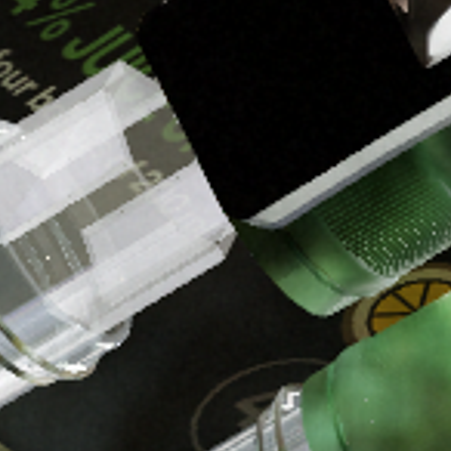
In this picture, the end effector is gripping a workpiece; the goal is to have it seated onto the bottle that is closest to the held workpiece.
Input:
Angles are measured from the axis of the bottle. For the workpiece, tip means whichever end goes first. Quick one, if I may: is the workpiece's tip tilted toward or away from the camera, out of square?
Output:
Toward
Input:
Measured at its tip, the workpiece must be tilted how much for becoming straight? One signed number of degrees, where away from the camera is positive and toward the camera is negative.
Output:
+4°
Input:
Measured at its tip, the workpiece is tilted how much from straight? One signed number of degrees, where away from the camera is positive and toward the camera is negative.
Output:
-4°
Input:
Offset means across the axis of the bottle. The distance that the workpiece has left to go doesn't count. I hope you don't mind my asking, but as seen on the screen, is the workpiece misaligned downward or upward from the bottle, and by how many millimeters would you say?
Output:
Downward, 7 mm
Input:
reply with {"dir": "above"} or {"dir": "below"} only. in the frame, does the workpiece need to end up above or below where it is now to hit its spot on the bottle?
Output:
{"dir": "above"}
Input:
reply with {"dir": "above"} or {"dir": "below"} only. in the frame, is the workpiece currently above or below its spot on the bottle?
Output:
{"dir": "below"}
